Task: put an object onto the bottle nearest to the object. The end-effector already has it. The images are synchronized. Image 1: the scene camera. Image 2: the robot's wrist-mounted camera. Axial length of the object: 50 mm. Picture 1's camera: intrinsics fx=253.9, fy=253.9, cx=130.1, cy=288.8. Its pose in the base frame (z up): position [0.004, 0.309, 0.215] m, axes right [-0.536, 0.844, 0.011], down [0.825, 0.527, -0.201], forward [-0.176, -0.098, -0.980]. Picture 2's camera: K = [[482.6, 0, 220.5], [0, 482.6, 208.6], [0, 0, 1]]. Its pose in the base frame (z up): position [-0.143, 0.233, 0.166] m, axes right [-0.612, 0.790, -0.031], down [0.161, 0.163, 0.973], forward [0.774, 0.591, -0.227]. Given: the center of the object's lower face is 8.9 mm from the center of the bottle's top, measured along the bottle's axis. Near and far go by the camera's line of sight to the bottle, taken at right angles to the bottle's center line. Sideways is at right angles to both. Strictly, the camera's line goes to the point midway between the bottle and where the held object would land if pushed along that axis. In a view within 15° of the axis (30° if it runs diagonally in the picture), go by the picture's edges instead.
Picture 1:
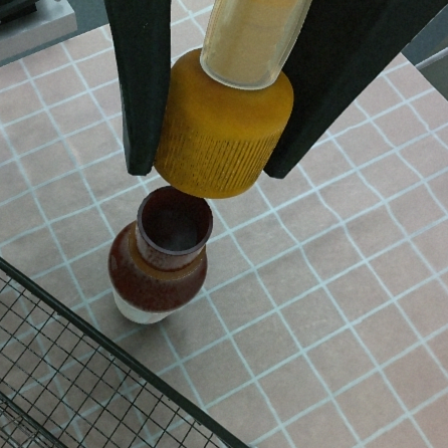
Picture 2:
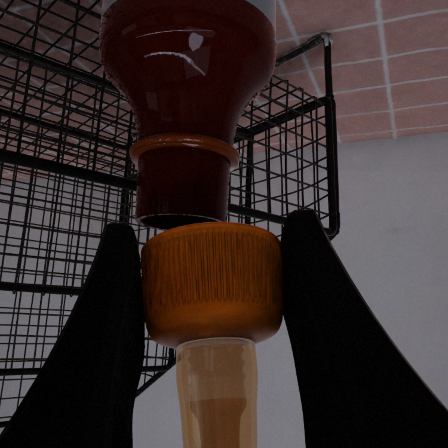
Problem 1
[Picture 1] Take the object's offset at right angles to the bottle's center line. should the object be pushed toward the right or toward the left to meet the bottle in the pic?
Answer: toward the left

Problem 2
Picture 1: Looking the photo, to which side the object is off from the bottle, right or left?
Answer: Right

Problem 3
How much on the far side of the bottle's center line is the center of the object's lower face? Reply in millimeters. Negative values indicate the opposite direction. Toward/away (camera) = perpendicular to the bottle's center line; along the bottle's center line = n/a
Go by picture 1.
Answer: 16.5

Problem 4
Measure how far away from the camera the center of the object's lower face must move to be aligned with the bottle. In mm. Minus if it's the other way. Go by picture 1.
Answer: -16.5

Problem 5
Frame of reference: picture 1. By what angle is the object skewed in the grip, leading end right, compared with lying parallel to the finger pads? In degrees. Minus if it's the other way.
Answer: 0

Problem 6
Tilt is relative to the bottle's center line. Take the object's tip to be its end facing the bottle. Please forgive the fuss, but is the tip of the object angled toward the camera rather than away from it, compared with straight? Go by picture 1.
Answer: Yes
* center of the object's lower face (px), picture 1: (204, 158)
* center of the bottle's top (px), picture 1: (175, 219)
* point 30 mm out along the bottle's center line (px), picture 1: (203, 148)
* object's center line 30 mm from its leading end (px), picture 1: (259, 15)
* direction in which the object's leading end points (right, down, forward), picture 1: [-0.08, 0.42, 0.90]
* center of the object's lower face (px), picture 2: (211, 249)
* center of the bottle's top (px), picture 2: (181, 223)
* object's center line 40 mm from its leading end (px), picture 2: (222, 438)
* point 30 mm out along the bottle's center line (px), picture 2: (175, 340)
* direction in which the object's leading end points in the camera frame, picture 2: [-0.06, -0.90, 0.44]
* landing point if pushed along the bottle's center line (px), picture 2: (212, 212)
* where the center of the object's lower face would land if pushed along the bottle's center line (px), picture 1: (196, 177)
